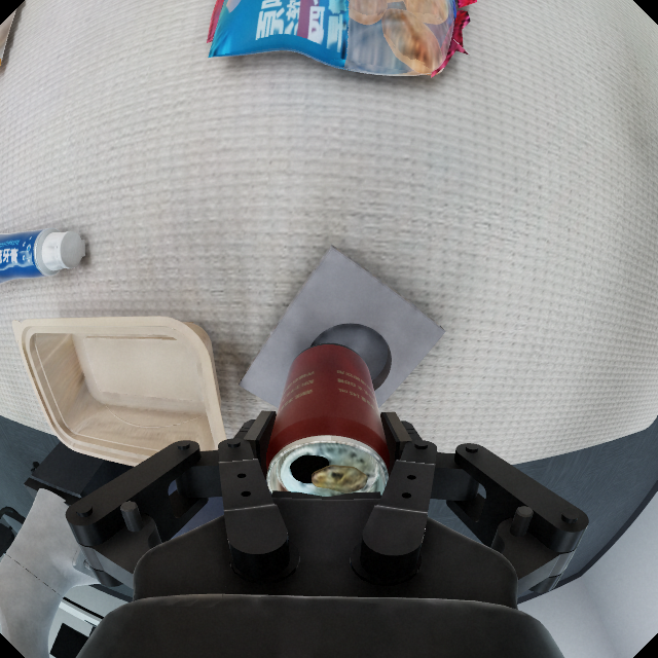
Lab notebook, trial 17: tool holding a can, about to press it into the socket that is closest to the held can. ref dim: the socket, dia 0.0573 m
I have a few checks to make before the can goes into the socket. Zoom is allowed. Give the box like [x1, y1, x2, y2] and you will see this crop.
[250, 280, 490, 520]
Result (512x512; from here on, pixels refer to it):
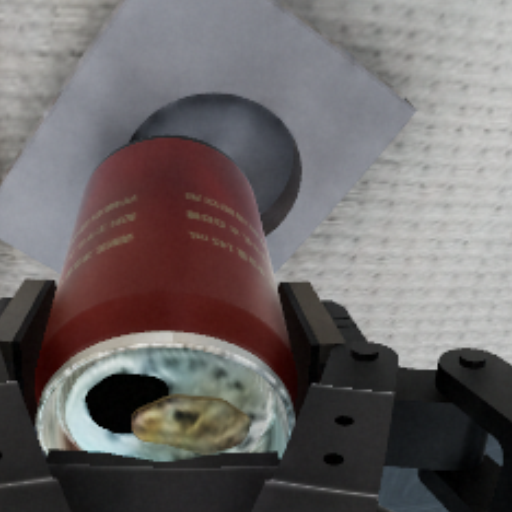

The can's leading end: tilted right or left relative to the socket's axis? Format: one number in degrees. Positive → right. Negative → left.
1

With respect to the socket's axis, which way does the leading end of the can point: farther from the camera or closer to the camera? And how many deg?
2 degrees farther

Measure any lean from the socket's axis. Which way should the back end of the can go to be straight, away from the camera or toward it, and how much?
Away from the camera, 2 degrees.

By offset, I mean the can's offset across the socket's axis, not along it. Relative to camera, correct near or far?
Near

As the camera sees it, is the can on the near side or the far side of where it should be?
the far side

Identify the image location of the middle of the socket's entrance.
(211, 179)

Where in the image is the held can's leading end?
(168, 215)

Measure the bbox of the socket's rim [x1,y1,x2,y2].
[120, 93, 301, 254]

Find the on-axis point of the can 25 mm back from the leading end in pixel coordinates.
(167, 260)

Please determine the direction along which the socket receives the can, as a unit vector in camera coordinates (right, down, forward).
[-0.01, -0.36, 0.93]

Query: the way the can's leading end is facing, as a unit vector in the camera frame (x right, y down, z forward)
[0.01, -0.33, 0.94]

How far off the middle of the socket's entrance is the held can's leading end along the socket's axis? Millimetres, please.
13.7 mm

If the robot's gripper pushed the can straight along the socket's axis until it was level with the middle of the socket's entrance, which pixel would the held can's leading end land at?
(167, 193)

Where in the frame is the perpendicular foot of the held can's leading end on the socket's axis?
(214, 200)
